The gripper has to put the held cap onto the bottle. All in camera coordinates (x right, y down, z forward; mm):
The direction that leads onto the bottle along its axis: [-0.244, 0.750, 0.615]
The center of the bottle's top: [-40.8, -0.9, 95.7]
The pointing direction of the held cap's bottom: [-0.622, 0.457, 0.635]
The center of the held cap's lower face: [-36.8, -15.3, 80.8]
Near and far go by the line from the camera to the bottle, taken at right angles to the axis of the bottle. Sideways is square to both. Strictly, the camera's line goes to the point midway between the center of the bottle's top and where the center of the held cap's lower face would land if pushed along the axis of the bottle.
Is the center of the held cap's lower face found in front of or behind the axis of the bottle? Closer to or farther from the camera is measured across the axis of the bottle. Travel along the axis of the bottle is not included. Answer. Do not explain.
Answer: in front
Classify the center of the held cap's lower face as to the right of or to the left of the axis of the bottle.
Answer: left
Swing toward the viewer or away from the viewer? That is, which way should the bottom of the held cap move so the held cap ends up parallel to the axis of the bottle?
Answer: toward
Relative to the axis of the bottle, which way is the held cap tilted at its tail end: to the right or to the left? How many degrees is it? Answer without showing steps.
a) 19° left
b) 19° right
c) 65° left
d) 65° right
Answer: b
